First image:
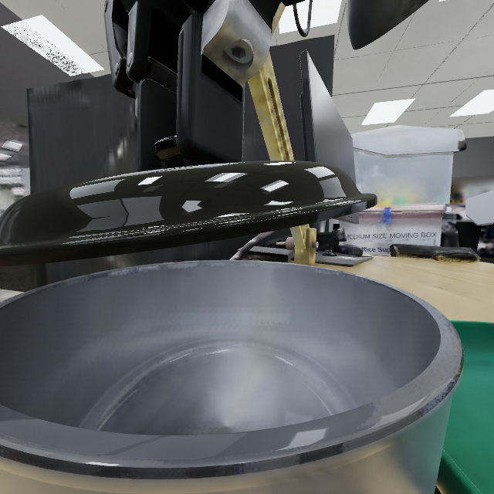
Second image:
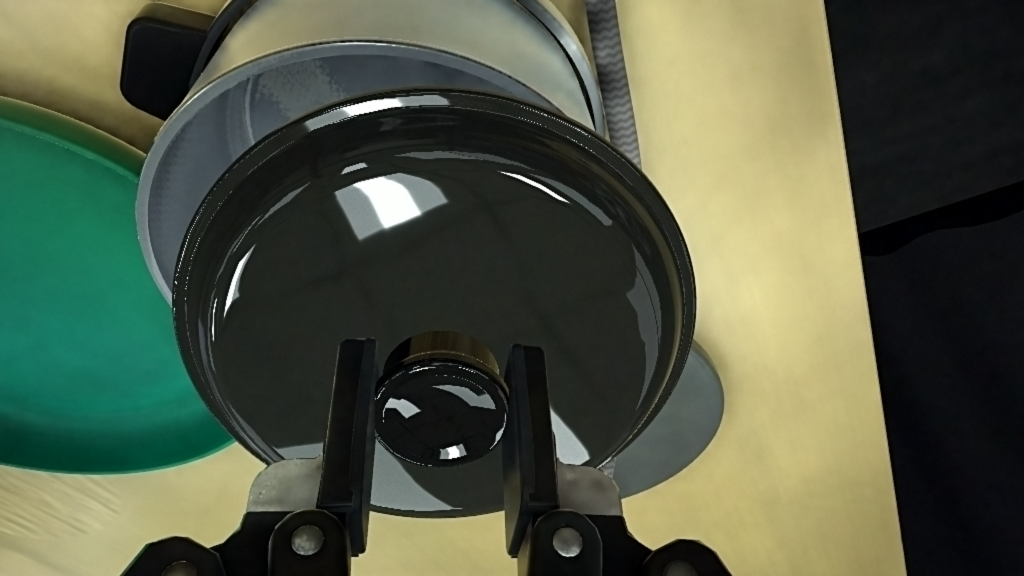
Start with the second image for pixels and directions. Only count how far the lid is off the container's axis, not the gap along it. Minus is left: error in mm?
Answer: 14 mm
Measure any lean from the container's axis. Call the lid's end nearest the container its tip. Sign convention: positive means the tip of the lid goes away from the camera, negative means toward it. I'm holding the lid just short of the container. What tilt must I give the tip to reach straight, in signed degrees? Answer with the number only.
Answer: -11.6
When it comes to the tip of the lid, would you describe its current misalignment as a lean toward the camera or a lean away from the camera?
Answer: Away
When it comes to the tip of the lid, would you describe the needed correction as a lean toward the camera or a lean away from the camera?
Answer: Toward
